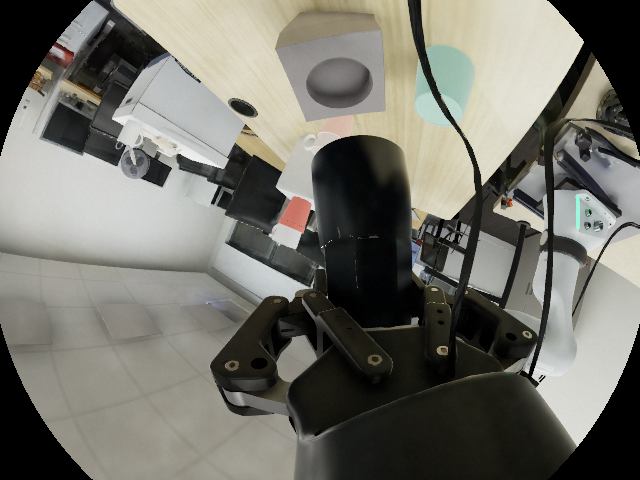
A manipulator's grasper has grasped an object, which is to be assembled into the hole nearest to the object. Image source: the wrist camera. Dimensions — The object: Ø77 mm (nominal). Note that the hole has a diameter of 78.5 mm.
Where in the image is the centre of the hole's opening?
(339, 84)
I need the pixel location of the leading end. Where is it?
(359, 166)
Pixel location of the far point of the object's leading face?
(360, 189)
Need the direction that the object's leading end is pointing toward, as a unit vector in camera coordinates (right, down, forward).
[-0.01, -0.96, 0.28]
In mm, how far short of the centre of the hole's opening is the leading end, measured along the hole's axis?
131 mm
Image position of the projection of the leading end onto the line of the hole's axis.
(350, 174)
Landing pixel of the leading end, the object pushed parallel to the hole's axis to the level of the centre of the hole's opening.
(345, 76)
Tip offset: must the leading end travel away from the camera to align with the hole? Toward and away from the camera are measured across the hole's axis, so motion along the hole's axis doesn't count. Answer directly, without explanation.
yes
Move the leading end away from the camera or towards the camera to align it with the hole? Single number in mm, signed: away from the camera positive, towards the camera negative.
11
